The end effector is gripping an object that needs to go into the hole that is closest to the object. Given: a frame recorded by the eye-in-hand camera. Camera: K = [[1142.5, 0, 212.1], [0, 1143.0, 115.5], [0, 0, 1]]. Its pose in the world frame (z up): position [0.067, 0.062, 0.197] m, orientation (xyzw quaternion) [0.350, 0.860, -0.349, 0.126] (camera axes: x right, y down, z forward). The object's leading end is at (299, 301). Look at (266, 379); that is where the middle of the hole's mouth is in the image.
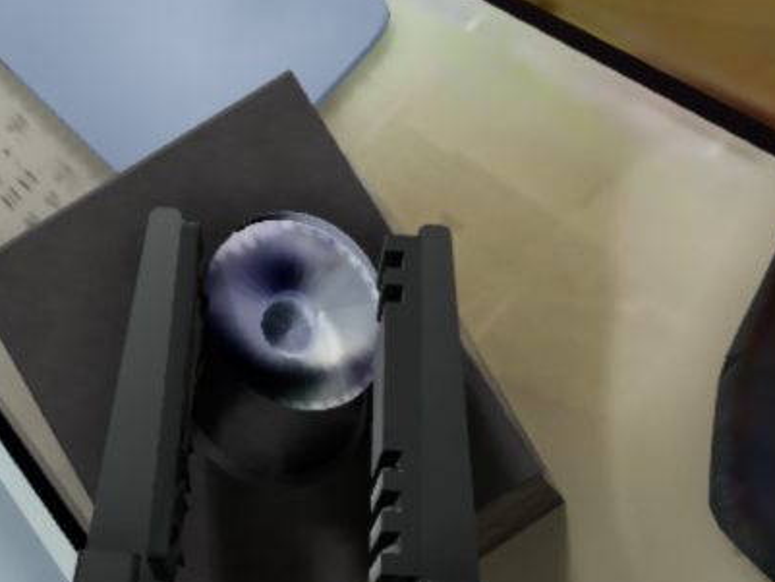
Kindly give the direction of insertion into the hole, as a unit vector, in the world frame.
[0.00, -0.58, -0.81]

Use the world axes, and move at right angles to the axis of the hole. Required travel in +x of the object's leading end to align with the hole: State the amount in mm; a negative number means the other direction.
11

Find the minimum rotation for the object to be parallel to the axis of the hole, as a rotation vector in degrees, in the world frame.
[9, -9, 6]

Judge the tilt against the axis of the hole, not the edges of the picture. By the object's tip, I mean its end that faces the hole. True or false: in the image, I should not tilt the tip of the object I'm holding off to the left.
False

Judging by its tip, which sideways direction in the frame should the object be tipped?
Left

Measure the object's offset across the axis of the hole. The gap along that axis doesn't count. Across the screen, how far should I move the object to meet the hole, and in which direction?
5 mm to the left

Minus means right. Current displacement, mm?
-5 mm

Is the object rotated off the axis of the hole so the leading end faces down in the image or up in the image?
up

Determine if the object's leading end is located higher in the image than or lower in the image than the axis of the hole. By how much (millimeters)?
10 mm higher

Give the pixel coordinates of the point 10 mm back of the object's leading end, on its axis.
(297, 324)

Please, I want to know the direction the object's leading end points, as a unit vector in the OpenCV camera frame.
[0.10, -0.12, 0.99]

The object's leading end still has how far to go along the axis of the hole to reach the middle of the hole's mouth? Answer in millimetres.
Unclear from nearly end-on: about 2 to 19 mm. A look from the side would help.

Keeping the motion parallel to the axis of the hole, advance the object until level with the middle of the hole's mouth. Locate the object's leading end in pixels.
(300, 299)
